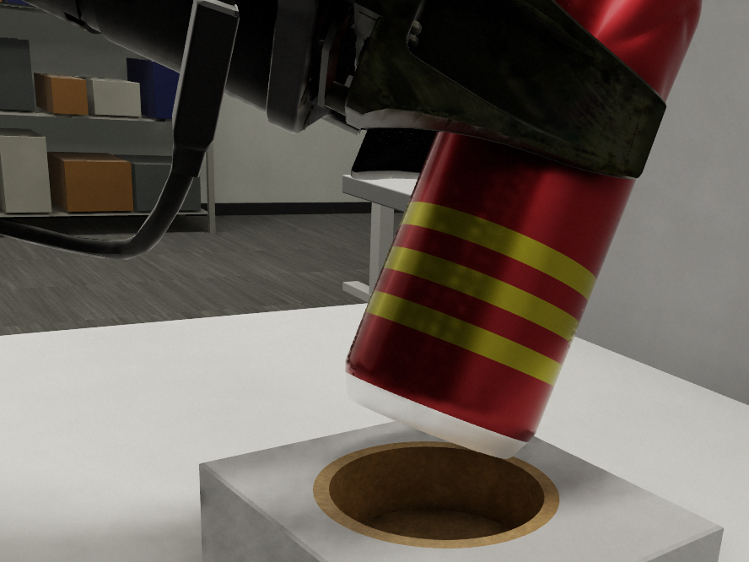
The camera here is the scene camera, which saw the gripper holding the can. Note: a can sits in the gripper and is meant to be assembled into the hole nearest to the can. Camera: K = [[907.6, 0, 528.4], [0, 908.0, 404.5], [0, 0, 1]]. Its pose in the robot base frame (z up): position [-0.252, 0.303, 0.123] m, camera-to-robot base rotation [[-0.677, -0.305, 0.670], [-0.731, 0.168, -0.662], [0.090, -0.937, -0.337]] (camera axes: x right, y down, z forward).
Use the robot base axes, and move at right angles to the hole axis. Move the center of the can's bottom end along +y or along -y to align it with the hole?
+y
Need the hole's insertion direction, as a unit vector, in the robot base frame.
[0.00, 0.00, -1.00]
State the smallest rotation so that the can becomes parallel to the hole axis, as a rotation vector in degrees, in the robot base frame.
[-25, -2, 0]
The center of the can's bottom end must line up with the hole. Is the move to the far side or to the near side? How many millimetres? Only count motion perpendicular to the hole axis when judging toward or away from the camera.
13 mm to the near side
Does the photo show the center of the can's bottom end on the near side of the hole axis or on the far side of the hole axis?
far side
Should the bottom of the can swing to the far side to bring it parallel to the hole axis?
yes
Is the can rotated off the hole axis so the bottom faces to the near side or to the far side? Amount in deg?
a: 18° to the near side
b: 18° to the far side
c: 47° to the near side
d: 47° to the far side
a
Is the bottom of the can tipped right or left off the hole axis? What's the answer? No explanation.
left
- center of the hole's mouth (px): (438, 488)
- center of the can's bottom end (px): (428, 428)
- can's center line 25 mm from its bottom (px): (461, 346)
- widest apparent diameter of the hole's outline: 216 px
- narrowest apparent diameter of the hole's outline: 92 px
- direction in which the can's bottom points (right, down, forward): [-0.37, 0.93, -0.01]
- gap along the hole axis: 12 mm
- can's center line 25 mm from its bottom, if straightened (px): (433, 343)
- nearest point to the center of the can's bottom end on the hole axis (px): (440, 446)
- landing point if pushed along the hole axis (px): (426, 468)
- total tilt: 26°
